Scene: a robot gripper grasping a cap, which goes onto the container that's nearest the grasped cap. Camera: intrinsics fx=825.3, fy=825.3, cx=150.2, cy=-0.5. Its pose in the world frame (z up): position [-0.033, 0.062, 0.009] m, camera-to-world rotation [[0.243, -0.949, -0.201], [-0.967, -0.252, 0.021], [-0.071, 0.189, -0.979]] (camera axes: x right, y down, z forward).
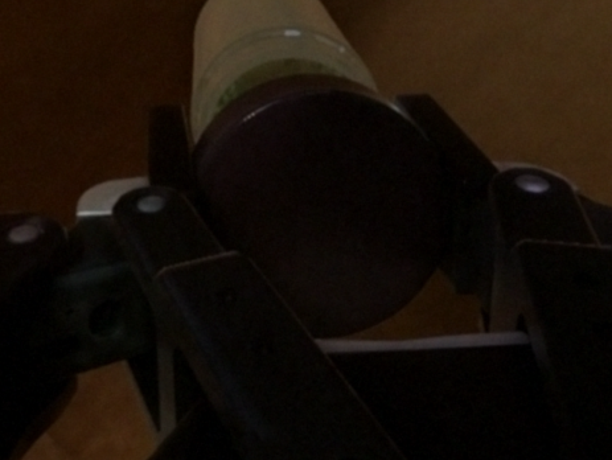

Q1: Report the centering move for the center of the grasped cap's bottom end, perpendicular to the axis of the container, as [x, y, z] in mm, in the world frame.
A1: [1.6, 1.1, 0.0]

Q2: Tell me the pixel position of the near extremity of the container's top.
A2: (267, 50)

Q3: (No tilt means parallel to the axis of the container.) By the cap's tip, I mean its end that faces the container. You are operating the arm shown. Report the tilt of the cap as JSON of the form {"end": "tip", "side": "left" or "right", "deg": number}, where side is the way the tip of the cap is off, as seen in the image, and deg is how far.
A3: {"end": "tip", "side": "left", "deg": 5}

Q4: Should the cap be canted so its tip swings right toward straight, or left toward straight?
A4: Right

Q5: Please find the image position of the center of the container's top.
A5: (291, 138)

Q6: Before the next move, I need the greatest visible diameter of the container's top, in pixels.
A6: 190 px

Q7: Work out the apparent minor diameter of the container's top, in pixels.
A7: 175 px

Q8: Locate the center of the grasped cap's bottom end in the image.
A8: (306, 192)

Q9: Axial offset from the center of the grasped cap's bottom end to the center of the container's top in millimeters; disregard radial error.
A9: 22.3 mm

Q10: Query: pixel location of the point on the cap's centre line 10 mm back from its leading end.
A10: (318, 214)

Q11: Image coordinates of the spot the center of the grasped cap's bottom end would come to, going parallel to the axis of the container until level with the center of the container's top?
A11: (294, 147)

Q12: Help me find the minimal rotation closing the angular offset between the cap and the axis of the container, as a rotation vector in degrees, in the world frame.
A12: [-4, -3, 0]

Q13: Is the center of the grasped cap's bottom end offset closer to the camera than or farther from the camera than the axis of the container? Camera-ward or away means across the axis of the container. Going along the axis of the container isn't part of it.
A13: farther

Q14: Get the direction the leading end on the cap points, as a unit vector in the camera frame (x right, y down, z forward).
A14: [-0.02, -0.15, 0.99]

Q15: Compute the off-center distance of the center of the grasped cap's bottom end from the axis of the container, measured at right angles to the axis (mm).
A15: 2.0 mm
